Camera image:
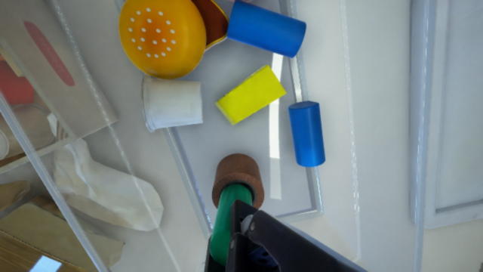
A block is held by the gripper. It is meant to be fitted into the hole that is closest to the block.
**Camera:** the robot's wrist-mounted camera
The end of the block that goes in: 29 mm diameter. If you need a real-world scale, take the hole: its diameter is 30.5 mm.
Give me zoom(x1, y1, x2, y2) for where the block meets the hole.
zoom(190, 160, 290, 260)
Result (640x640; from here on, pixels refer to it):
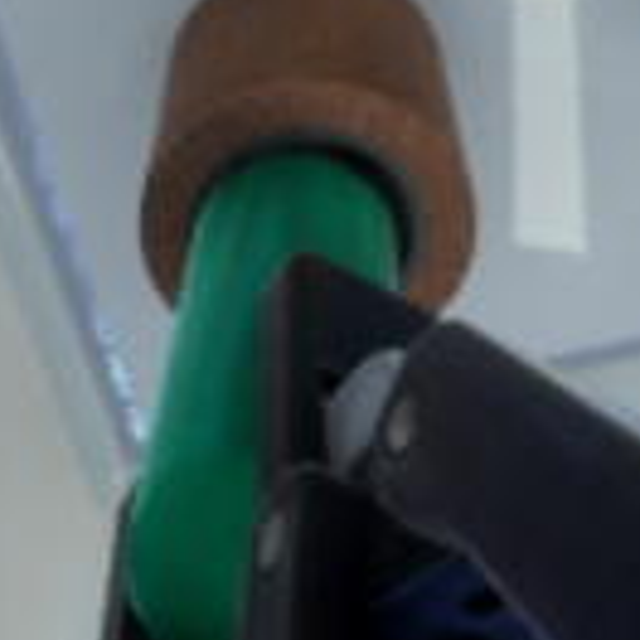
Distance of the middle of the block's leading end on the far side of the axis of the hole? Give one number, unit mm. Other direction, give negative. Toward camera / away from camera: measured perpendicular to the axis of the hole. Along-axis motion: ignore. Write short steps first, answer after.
Leading end at (294, 244), hole at (308, 233)
Gap along the axis ≈ 2.9 mm
Pushed straight in, it lands at (294, 232)
Its miss has a component of 1.5 px towards the camera
Scale that way ≈ 5.95 px/mm
Offset = 1.5 / 5.95 = 0.3 mm
=> -0.3
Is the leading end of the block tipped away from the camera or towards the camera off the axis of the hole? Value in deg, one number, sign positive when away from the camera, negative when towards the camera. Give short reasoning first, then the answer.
Leading end at (294, 244)
10 mm back along its center line: (290, 283)
If it were straight, that would be at (294, 288)
The difference has a component of 4.8 px towards the camera
At about 6.27 px/mm, that's 4.8 / 6.27 = 0.8 mm
Its back end leans asin(0.8 / 10) = 5° that way, so its leading end points away from the camera
=> 5
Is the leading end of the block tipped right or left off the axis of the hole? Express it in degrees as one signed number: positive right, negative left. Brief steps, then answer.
Leading end at (294, 244)
10 mm back along its center line: (290, 283)
If it were straight, that would be at (294, 288)
The difference has a component of 4.0 px left
At about 7.42 px/mm, that's 4.0 / 7.42 = 0.5 mm
Its back end leans asin(0.5 / 10) = 3° that way, so its leading end points right
=> 3
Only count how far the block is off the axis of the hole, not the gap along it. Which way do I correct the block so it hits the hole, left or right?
right
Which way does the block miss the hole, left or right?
left
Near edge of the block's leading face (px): (294, 151)
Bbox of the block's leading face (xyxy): [195, 152, 394, 333]
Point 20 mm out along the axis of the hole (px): (310, 324)
